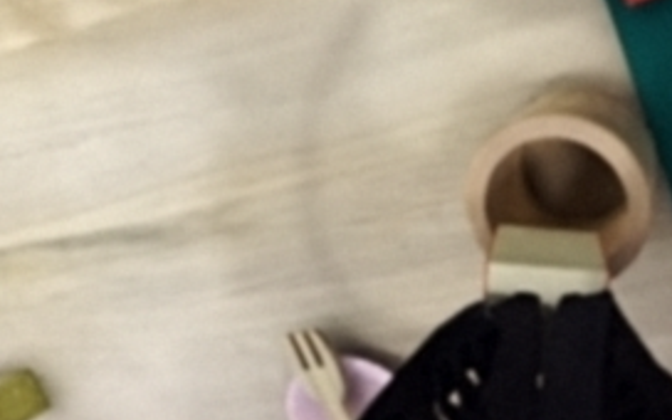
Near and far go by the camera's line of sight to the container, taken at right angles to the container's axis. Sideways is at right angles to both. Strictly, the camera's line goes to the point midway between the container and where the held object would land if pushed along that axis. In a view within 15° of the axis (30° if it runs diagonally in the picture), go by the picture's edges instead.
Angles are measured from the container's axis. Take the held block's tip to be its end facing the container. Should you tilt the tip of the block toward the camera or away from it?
toward
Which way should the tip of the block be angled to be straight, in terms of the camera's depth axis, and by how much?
Toward the camera, 7°
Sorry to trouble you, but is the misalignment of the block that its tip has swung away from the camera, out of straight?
Yes
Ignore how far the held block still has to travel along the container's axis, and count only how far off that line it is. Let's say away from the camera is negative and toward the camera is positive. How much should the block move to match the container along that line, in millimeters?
+15.0 mm
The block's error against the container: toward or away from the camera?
Away
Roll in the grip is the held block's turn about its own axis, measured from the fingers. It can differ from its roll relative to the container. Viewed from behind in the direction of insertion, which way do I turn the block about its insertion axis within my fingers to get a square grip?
Anticlockwise
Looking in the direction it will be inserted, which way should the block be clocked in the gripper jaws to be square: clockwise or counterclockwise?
Counterclockwise
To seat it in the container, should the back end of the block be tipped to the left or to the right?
left
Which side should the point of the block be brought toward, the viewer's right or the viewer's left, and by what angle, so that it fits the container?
The viewer's right, 9°
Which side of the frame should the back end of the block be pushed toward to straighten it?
Left
